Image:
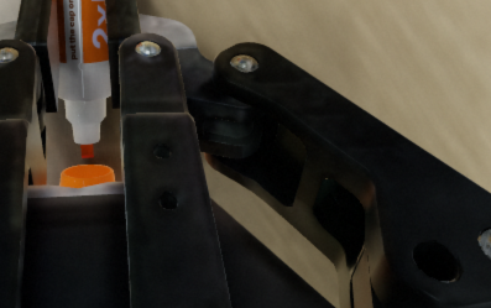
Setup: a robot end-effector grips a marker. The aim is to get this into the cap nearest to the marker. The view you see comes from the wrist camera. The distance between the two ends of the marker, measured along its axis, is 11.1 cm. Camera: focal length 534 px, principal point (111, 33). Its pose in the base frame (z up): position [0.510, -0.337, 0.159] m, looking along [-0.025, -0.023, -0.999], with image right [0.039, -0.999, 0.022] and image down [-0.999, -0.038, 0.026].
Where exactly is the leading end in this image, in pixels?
(87, 159)

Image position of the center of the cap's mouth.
(87, 171)

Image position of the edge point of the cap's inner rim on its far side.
(87, 165)

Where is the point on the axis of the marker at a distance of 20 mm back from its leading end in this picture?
(85, 91)

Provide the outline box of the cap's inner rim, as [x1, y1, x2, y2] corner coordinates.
[64, 165, 110, 178]

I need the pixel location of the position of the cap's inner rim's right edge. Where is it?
(110, 170)

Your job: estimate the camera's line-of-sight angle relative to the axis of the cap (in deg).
74

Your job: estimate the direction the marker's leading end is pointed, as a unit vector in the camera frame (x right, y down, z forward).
[0.03, 0.99, 0.11]

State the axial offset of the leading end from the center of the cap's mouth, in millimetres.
2.8

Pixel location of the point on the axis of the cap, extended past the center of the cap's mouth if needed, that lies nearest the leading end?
(87, 161)

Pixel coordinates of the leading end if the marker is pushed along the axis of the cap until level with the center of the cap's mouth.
(88, 169)

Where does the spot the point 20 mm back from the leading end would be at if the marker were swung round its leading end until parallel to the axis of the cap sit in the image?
(85, 89)

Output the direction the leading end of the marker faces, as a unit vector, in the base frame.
[-0.99, -0.07, -0.09]

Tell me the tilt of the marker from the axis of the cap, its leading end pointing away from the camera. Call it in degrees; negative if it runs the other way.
5

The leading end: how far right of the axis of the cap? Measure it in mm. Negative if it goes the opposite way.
0.2

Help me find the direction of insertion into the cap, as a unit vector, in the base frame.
[-1.00, -0.07, 0.00]

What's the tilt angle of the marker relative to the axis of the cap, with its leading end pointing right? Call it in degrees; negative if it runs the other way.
0

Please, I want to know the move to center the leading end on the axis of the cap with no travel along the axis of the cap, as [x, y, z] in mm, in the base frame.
[0.0, 0.2, 2.1]
